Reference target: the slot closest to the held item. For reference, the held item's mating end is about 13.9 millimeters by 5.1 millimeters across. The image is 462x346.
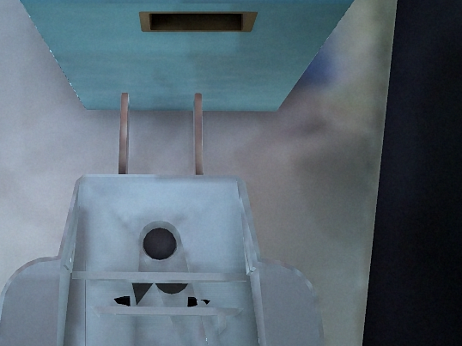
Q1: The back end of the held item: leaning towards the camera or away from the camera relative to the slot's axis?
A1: towards

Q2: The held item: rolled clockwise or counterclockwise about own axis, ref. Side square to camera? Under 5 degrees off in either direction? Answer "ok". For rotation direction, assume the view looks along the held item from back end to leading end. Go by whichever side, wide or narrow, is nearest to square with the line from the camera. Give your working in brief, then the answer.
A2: Across its leading end, its midline runs from (121, 98) to (201, 99)
Square to the camera, that would run from (121, 98) to (201, 99)
So it's rolled about 0°
Final answer: ok

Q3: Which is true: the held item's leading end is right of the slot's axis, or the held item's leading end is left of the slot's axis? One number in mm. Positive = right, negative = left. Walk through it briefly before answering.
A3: Leading end at (161, 99), slot at (197, 22)
Gap along the axis ≈ 11.9 mm
Pushed straight in, it lands at (162, 33)
Its miss has a component of 34.5 px left
Scale that way ≈ 5.76 px/mm
Offset = 34.5 / 5.76 = 6.0 mm
Final answer: -6.0

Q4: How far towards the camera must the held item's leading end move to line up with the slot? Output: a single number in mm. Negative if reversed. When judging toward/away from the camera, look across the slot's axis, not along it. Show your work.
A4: Leading end at (161, 99), slot at (197, 22)
Gap along the axis ≈ 11.9 mm
Pushed straight in, it lands at (162, 33)
Its miss has a component of 11.7 px away from the camera
Scale that way ≈ 2.22 px/mm
Offset = 11.7 / 2.22 = 5.3 mm
Final answer: 5.3
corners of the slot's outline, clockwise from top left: (148, 13), (247, 13), (242, 30), (150, 30)
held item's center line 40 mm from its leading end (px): (158, 333)
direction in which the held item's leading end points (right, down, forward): [0.02, -0.94, 0.33]
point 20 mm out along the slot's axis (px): (196, 138)
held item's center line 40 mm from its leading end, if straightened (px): (157, 332)
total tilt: 12 degrees
